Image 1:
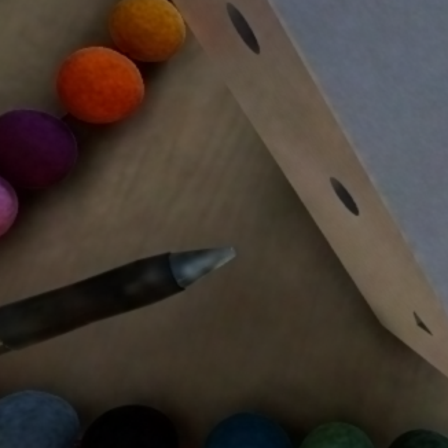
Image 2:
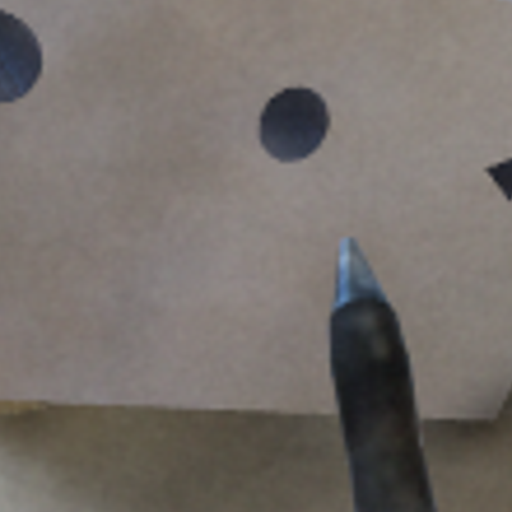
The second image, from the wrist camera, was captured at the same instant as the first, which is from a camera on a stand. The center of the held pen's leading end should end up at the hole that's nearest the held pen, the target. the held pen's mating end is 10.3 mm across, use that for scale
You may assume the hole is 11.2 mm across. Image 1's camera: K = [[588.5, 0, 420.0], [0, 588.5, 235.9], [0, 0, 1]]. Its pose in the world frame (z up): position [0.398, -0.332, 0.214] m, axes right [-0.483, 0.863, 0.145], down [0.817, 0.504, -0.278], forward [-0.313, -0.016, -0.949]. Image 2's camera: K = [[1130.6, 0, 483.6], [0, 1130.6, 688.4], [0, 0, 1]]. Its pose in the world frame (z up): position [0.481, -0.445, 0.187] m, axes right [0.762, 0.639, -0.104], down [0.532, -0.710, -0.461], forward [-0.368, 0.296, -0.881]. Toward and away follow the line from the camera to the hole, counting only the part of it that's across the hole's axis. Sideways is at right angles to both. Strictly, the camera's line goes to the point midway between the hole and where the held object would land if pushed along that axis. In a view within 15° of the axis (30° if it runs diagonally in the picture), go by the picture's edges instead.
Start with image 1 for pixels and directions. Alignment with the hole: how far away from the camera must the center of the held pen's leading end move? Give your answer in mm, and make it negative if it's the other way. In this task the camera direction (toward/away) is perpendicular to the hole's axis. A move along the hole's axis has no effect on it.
-0.8
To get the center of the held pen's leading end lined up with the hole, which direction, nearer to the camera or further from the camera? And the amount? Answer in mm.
nearer, 0.8 mm
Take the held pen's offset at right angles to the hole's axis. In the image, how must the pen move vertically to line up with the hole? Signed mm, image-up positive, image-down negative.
-4.3 mm
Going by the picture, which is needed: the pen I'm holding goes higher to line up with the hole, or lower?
lower
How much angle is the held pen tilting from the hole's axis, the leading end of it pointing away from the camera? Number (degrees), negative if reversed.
-14
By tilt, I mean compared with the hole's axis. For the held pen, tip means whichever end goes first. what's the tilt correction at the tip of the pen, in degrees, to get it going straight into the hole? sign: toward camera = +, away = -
-14°
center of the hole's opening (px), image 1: (344, 196)
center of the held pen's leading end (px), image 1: (234, 250)
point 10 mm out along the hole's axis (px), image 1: (310, 220)
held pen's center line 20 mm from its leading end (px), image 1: (146, 282)
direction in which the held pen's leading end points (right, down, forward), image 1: [0.94, -0.34, 0.09]
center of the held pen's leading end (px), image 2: (348, 242)
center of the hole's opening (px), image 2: (294, 125)
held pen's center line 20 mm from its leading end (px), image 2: (371, 365)
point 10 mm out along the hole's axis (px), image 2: (322, 161)
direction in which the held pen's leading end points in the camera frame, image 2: [-0.19, -0.92, 0.34]
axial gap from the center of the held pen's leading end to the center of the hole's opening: 27.6 mm
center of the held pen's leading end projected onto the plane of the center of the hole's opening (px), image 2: (266, 134)
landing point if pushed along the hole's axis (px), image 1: (333, 182)
